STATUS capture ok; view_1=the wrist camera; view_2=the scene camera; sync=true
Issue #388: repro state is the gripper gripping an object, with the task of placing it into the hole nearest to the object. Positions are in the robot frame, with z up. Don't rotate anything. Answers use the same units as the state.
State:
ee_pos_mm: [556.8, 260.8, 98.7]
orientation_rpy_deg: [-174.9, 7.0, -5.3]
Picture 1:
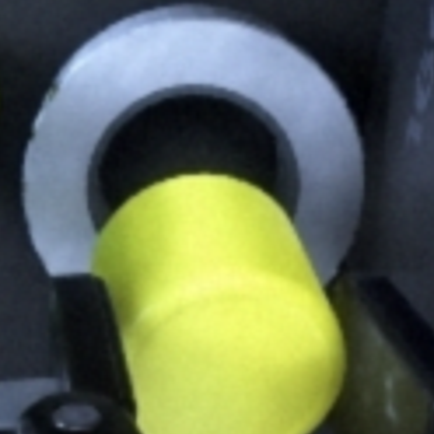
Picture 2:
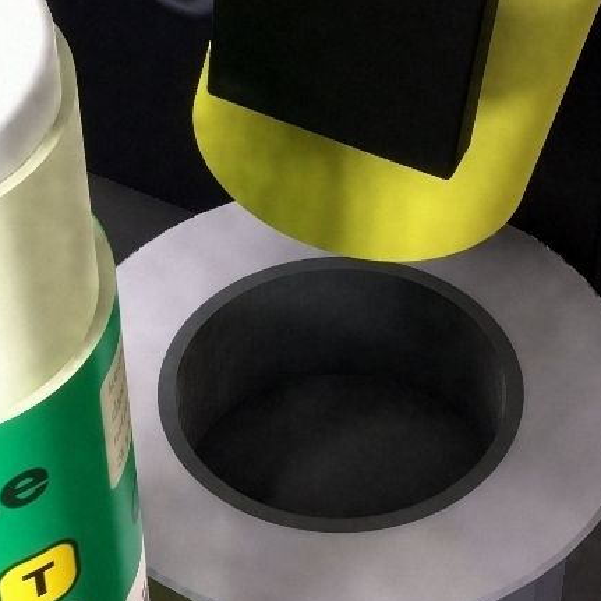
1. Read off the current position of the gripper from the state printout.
[556.8, 260.8, 98.7]

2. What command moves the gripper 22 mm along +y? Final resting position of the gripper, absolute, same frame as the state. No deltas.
[556.8, 282.8, 98.7]

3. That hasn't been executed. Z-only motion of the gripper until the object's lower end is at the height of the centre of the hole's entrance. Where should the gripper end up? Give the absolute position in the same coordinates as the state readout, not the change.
[556.8, 260.8, 60.8]
